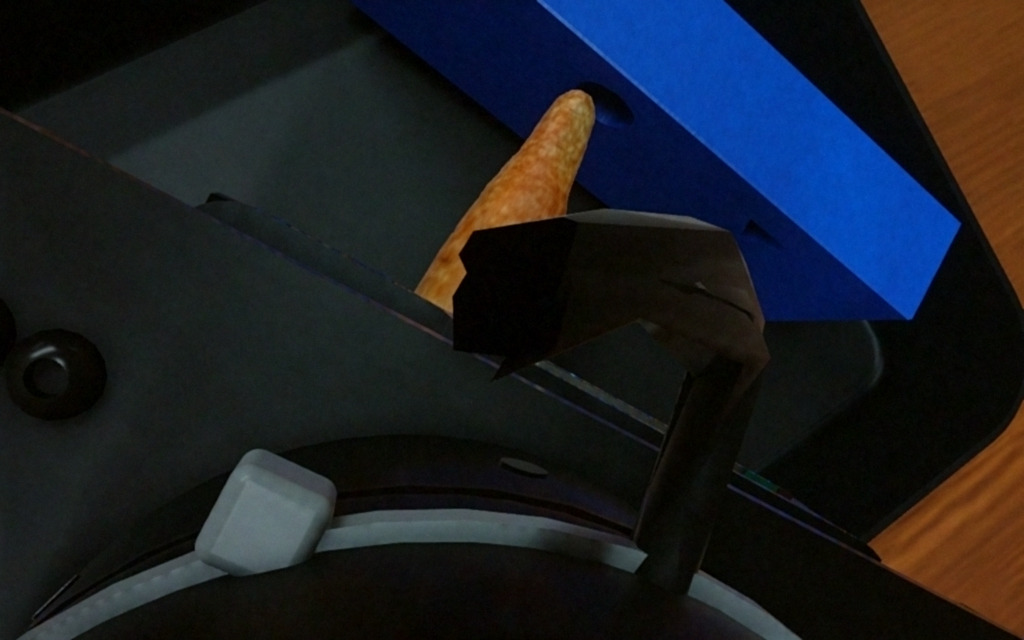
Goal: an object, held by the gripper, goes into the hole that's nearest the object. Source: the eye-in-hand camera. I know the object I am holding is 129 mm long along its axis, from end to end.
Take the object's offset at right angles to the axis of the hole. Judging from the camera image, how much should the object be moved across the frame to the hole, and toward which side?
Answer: 5 mm toward the right

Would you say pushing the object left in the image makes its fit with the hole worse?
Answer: Yes

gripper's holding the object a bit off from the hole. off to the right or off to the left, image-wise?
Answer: to the left

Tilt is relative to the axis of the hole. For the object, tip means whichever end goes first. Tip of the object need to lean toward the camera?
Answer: No

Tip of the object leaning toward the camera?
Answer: Yes

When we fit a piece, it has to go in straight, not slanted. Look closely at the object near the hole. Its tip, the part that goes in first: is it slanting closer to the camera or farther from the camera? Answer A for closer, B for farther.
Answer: A

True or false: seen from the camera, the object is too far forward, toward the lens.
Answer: True

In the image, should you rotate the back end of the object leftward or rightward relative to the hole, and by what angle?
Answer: Leftward, 5°

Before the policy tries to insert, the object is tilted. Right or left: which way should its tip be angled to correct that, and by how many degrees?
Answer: Right, 5 degrees

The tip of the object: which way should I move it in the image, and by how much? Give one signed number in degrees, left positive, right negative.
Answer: -5°
